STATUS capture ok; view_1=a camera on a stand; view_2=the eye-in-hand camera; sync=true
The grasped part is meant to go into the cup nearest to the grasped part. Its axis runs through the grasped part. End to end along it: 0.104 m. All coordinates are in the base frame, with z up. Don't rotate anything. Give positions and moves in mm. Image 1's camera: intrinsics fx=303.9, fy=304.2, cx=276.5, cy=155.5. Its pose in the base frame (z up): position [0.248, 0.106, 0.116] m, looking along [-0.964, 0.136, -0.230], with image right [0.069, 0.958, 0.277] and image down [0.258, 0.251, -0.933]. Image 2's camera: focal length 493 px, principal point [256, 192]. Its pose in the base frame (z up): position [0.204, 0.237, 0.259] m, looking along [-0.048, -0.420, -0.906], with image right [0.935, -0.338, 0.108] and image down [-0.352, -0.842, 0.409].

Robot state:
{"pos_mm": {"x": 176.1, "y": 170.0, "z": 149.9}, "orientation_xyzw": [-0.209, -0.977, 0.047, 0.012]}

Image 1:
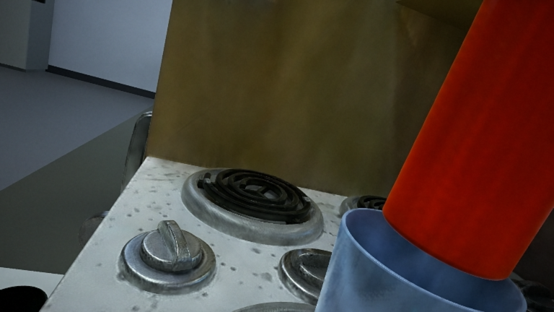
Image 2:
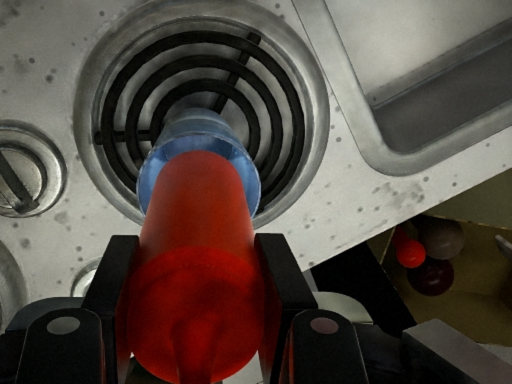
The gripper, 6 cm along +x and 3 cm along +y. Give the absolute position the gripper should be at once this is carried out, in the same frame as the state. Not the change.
{"x": 236.1, "y": 200.0, "z": 149.9}
